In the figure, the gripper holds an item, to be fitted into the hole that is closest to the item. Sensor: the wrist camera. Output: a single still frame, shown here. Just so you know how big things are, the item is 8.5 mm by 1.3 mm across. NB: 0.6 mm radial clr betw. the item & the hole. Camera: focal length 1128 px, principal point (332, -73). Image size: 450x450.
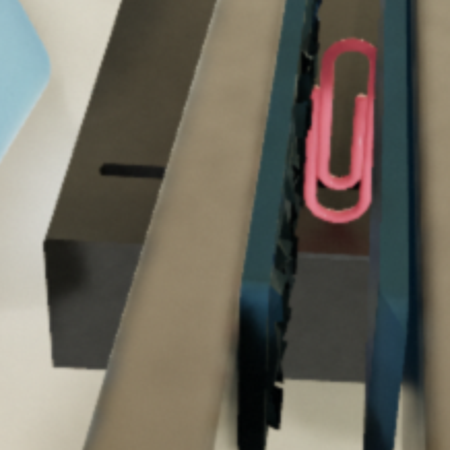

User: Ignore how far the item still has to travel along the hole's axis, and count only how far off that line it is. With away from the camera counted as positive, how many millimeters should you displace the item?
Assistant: 8.1 mm

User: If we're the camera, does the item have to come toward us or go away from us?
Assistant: away from us

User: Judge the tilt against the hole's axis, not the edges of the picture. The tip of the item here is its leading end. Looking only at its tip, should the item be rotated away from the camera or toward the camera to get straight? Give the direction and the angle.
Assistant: Toward the camera, 4°
